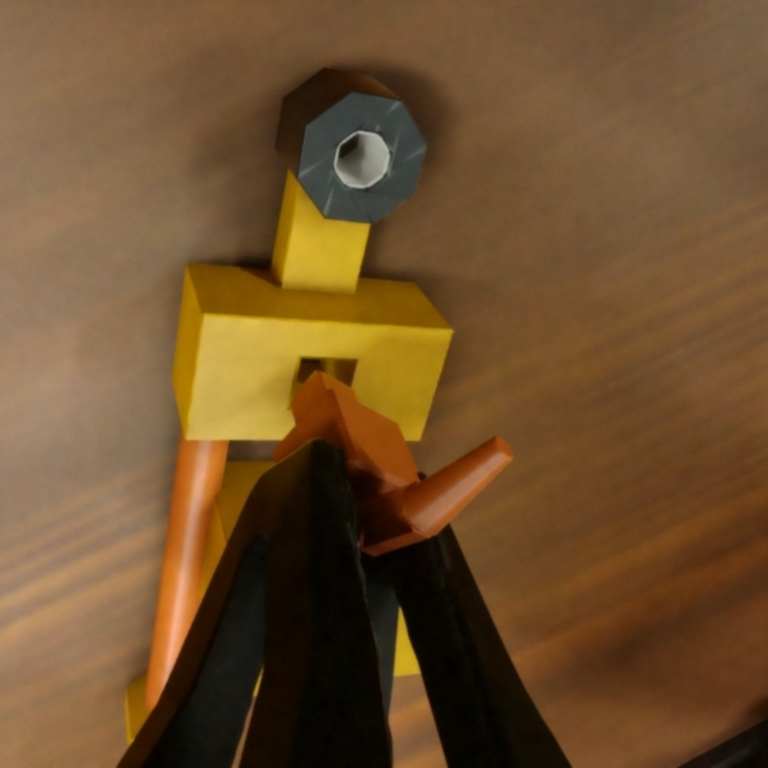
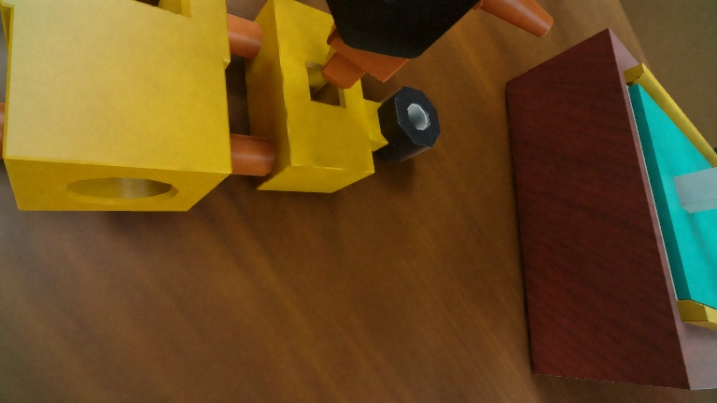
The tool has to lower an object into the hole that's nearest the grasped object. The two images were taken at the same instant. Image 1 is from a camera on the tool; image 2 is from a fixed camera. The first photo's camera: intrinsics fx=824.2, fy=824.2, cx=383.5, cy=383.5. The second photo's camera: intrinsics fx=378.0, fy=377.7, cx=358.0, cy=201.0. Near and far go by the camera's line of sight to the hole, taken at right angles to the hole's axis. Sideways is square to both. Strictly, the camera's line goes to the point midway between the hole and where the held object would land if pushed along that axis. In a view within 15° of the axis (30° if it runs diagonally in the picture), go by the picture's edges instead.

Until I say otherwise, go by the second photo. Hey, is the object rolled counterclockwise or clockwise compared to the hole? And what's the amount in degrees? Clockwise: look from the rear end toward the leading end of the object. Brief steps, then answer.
Across its leading end, its midline runs from (322, 67) to (345, 82)
Matched to the hole, that would run from (321, 72) to (345, 77)
So it's rolled about 26° clockwise
=> 26° clockwise
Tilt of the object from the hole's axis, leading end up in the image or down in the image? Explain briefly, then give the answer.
Leading end at (333, 75)
10 mm back along its center line: (355, 50)
If it were straight, that would be at (358, 53)
The difference has a component of 4.2 px up in the image
At about 4.66 px/mm, that's 4.2 / 4.66 = 0.9 mm
Its rear end leans asin(0.9 / 10) = 5° that way, so its leading end points down in the image
=> Down
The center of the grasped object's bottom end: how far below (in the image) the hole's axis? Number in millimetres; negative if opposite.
-0.4
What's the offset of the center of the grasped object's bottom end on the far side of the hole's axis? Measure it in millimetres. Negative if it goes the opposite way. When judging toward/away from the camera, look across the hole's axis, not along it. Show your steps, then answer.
The second photo: leading end at (333, 75), hole at (326, 84)
The first photo: leading end at (318, 386), hole at (322, 384)
Let g be the gap along the axis, d the offset away from the second photo's camera, and s the offset downward in the second photo
s ≈ -0.4 mm
In the second photo it looks 2.9 mm out along the axis: 0.72 g + 0.7 d = 2.9
In the first photo it looks 0.1 mm out along the axis: 0.58 g - 0.8 d - 0.15 s = 0.1
Solving: g = 2.4 mm, d = 1.7 mm
=> 1.7
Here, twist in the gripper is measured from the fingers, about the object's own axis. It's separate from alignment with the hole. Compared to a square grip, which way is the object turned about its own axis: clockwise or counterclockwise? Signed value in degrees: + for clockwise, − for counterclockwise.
6
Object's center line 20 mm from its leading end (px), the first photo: (344, 466)
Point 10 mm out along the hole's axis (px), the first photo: (337, 416)
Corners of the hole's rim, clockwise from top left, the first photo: (300, 358), (354, 361), (342, 408), (290, 407)
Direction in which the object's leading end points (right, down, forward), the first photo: [-0.26, -0.60, 0.76]
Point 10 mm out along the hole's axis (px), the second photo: (349, 63)
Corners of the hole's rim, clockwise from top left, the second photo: (307, 62), (339, 71), (344, 106), (311, 98)
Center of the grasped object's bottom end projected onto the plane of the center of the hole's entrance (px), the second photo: (328, 80)
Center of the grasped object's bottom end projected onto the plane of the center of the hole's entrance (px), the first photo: (315, 379)
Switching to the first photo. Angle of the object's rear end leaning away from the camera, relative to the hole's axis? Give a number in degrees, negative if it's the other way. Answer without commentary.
3
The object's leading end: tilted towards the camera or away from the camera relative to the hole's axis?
Towards
